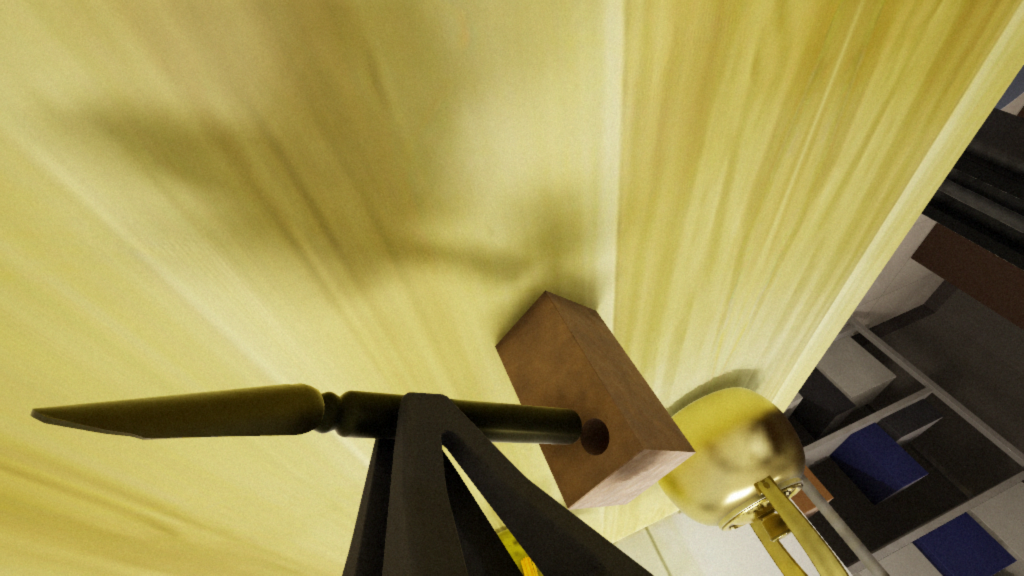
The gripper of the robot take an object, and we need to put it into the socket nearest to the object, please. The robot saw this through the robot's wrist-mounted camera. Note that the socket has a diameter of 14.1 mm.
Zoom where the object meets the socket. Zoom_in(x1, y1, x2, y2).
zoom_in(480, 370, 630, 520)
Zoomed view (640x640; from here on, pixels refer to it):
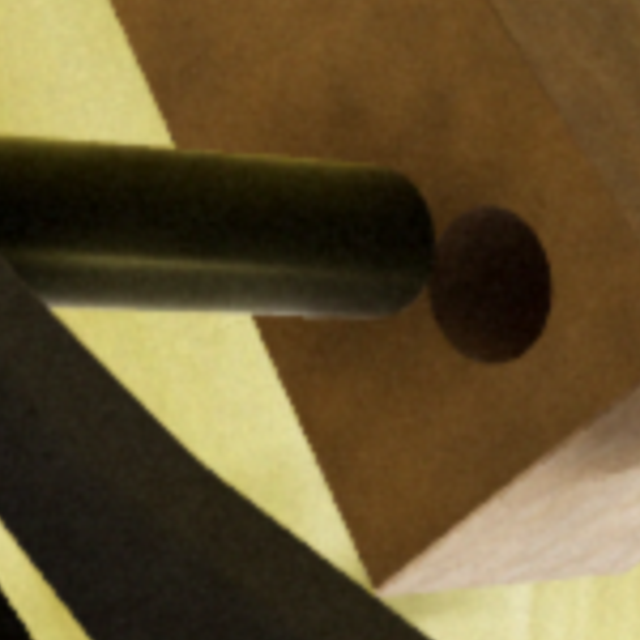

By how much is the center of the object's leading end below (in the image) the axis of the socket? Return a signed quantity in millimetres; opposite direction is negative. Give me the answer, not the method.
-3

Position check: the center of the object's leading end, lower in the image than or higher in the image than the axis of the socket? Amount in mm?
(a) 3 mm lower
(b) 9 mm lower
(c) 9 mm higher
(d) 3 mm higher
d

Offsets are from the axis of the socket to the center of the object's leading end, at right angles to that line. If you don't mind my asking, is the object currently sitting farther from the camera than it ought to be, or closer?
farther

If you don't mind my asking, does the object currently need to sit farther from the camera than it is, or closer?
closer

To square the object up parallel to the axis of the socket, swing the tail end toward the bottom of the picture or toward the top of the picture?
up

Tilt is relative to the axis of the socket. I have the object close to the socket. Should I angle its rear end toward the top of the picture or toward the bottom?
Top

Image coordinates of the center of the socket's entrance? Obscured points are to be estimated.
(488, 284)

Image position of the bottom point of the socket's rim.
(486, 364)

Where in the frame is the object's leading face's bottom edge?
(379, 318)

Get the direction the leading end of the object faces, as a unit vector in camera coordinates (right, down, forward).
[0.72, 0.23, 0.66]

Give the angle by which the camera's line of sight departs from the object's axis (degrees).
38.8

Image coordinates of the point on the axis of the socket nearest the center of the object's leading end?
(415, 278)

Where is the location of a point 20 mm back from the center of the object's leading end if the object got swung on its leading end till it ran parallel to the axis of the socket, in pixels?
(234, 225)

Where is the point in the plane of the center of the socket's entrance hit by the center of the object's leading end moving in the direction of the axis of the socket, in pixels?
(453, 248)

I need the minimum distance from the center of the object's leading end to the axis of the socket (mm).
5
